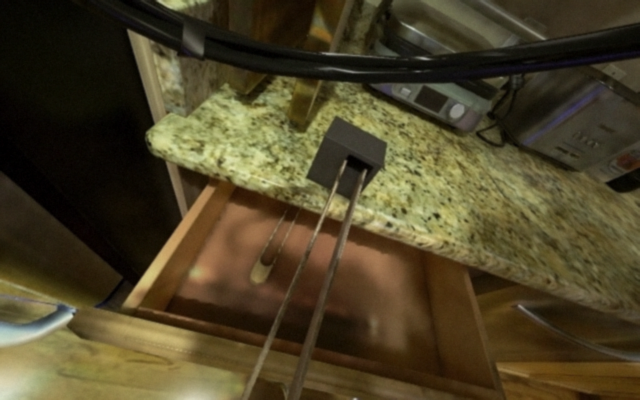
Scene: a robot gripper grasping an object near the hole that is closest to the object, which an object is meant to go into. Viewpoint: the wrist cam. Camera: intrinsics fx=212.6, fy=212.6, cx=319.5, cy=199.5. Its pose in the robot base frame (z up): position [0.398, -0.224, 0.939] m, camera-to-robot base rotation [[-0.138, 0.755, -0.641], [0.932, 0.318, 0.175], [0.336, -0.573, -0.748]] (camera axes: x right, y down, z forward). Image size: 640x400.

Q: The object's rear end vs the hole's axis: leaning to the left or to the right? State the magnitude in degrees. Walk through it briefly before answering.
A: Leading end at [352, 170]
50 mm back along its center line: [340, 203]
If it were straight, that would be at [341, 203]
The difference has a component of 1.1 px to the left
At about 1.13 px/mm, that's 1.1 / 1.13 = 1.0 mm
Its rear end leans asin(1.0 / 50) = 1° that way, so its leading end points to the right
Answer: 1 degree left
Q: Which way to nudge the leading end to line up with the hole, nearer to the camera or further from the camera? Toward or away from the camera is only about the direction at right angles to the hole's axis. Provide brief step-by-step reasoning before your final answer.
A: Leading end at [352, 170], hole at [356, 168]
Gap along the axis ≈ 2.2 mm
Pushed straight in, it lands at [353, 169]
Its miss has a component of 1.8 px further from the camera
Scale that way ≈ 0.77 px/mm
Offset = 1.8 / 0.77 = 2.3 mm
Answer: nearer
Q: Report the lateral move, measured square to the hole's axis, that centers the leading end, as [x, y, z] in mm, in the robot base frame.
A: [0.4, 2.4, 2.9]
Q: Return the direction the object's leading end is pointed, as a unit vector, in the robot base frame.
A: [-0.98, 0.19, 0.01]
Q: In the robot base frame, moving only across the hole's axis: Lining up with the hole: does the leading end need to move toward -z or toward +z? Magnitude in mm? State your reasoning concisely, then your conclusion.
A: Move to the right ≈ 3.0 mm, along [0.17, 0.96, 0.23]
Move further from the camera ≈ -2.3 mm, along [0.04, 0.22, -0.97]
z: 3.0 × 0.23 + -2.3 × -0.97 = 2.9 mm
Answer: 2.9 mm +z
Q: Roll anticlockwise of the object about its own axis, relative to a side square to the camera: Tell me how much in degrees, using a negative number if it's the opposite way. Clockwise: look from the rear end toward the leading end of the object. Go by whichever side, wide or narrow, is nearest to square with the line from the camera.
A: -8
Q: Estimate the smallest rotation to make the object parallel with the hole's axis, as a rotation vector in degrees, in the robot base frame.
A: [0, -1, 1]
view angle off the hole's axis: 37 degrees
